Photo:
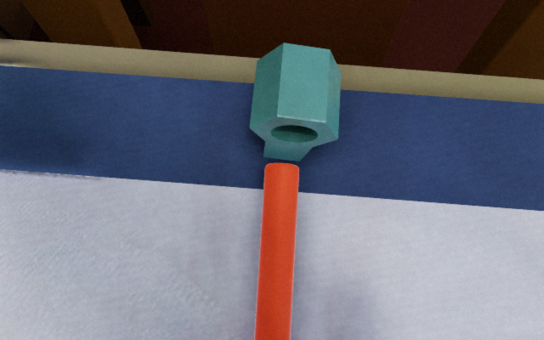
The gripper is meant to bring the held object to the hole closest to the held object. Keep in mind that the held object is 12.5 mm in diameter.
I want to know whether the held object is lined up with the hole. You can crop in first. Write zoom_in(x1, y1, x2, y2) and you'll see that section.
zoom_in(120, 90, 370, 340)
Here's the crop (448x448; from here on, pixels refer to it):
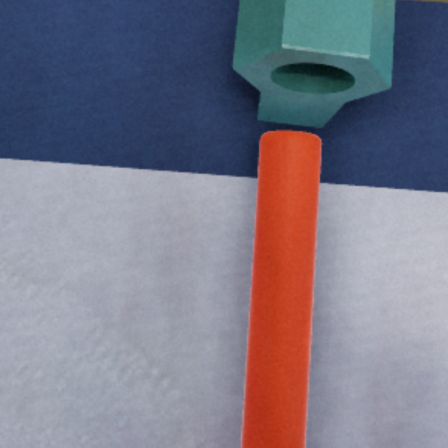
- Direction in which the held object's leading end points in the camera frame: [0.06, -0.98, 0.17]
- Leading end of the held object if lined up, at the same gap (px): (308, 129)
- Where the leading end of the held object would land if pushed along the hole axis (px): (295, 86)

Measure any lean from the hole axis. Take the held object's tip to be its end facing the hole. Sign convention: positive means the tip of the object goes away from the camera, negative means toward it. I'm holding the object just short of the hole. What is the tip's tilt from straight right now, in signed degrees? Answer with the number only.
-5

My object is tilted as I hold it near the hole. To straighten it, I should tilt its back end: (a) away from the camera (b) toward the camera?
b

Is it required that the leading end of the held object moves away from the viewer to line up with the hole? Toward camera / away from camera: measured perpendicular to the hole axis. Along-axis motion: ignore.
No
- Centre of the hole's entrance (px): (312, 79)
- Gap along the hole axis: 10.6 mm
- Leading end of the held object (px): (291, 135)
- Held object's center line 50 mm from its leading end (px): (276, 392)
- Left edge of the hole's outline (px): (270, 75)
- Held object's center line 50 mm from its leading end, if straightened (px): (269, 395)
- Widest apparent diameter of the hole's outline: 85 px
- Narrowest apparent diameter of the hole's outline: 30 px

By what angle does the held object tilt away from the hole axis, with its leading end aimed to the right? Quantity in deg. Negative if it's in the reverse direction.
-1
